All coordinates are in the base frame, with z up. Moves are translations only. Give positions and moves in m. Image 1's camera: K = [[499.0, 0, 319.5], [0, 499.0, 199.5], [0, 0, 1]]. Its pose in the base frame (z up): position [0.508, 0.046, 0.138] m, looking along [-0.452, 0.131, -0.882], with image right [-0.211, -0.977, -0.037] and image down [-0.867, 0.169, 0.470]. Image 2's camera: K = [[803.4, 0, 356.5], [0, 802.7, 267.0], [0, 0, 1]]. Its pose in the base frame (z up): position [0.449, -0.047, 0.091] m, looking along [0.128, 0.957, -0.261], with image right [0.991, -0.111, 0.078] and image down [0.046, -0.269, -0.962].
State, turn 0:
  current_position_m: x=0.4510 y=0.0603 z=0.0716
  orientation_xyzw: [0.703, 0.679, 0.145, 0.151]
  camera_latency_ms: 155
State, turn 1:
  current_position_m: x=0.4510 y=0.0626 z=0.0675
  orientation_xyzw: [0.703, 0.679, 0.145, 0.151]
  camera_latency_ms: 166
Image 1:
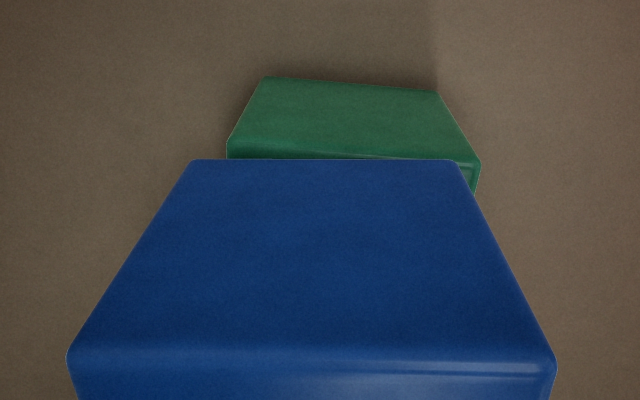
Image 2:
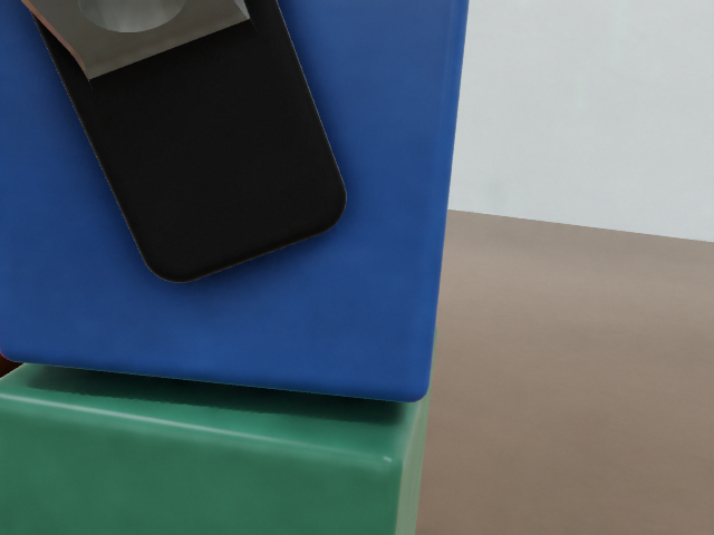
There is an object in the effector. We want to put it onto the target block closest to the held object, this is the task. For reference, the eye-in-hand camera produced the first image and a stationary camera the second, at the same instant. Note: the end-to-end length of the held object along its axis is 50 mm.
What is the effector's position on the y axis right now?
0.0626 m

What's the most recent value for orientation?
[0.703, 0.679, 0.145, 0.151]

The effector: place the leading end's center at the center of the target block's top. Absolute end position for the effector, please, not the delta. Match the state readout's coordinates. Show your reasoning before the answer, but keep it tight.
Now at x=0.4510 y=0.0626 z=0.0675
Move by x=-0.0008 y=-0.0039 z=-0.0028
x: 0.4510 - 0.0008 = 0.4502
y: 0.0626 - 0.0039 = 0.0587
z: 0.0675 - 0.0028 = 0.0647
So: x=0.4502 y=0.0587 z=0.0647

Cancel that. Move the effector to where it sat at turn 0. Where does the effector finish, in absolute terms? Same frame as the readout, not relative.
x=0.4510 y=0.0603 z=0.0716
